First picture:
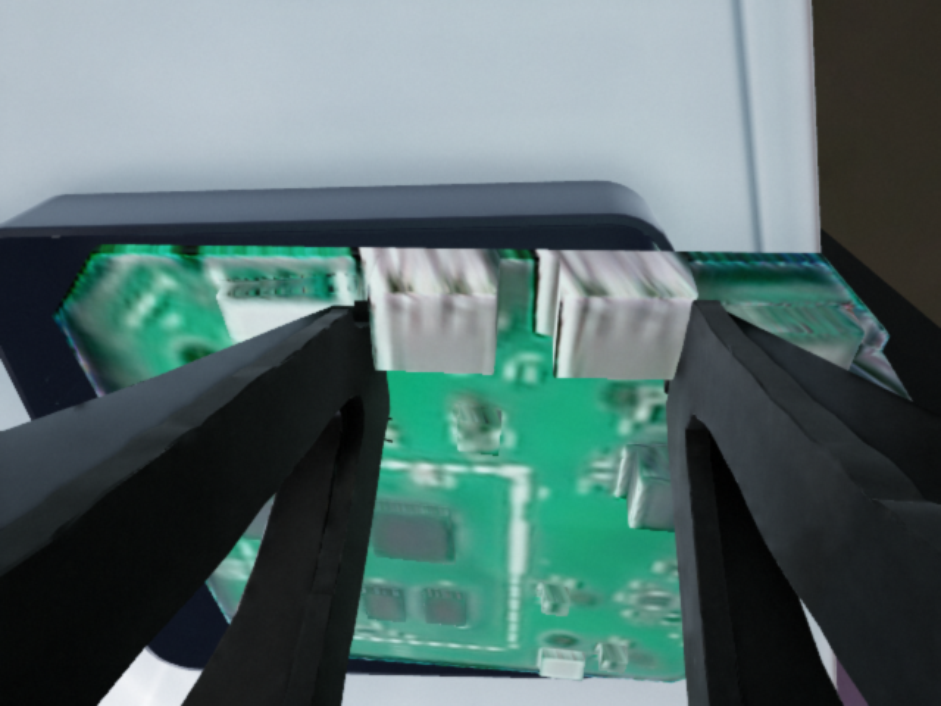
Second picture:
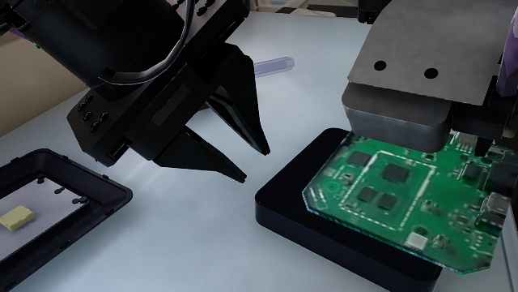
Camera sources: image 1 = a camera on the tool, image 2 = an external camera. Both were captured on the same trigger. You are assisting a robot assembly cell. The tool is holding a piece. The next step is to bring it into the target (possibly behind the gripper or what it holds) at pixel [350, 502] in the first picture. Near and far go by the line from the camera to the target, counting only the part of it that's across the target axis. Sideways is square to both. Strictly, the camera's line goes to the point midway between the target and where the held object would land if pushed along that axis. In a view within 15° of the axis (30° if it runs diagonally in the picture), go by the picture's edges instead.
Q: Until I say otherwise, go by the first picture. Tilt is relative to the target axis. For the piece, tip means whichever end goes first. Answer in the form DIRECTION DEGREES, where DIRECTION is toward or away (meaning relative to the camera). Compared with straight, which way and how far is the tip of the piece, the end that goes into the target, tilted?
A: toward 9.1
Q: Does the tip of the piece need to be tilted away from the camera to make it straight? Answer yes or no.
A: yes
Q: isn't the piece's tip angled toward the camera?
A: yes
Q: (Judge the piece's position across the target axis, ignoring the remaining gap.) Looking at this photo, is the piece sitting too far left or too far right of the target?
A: It's sitting too far right.
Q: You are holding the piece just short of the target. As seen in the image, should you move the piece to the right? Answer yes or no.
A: No
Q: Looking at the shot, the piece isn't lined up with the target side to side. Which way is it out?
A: Right
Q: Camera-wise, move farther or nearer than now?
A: Farther
